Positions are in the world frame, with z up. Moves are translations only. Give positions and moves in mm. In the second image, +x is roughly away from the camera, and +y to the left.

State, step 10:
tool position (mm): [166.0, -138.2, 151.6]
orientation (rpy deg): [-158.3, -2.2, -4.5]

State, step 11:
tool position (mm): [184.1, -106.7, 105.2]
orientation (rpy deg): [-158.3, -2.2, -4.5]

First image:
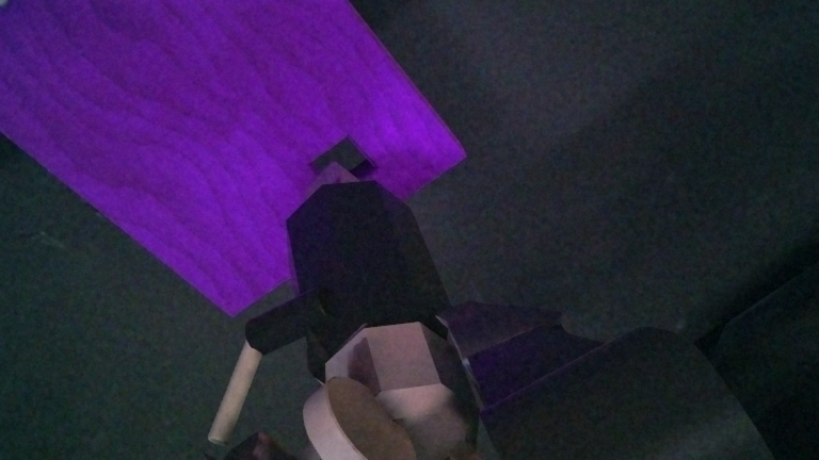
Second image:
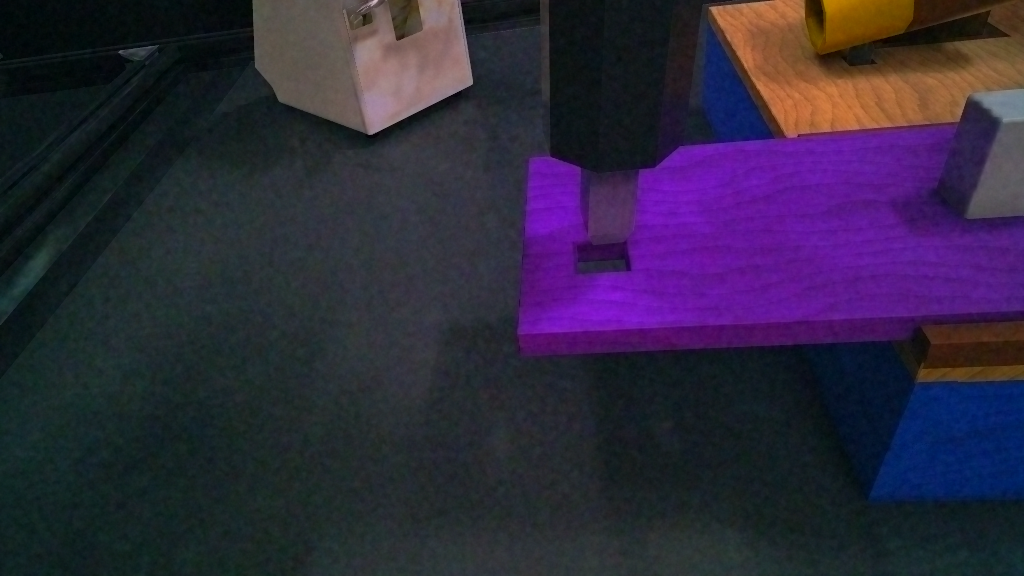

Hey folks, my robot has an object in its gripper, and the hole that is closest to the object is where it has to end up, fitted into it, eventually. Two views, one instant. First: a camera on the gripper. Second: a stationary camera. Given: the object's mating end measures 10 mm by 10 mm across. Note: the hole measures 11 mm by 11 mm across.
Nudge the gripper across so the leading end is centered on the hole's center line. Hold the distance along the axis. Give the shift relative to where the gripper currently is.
[-2.7, 1.0, 0.0]
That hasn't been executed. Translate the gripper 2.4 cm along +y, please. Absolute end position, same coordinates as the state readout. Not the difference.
[184.1, -82.7, 105.2]
